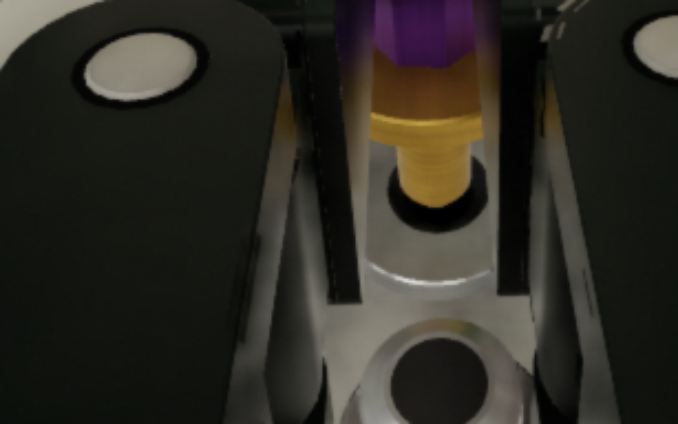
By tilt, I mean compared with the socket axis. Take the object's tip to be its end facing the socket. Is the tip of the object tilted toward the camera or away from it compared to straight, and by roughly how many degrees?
Toward the camera, 2.1°
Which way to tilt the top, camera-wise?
Toward the camera.
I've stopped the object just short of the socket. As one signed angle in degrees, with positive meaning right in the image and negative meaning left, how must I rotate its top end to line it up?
-1.7°
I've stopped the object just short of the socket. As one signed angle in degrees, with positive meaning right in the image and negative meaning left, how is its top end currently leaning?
1.7°
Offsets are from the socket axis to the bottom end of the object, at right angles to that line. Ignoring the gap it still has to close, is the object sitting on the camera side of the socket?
Yes
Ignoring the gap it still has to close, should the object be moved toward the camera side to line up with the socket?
No
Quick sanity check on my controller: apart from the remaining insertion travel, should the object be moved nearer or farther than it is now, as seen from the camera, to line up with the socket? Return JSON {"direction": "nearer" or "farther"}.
{"direction": "farther"}
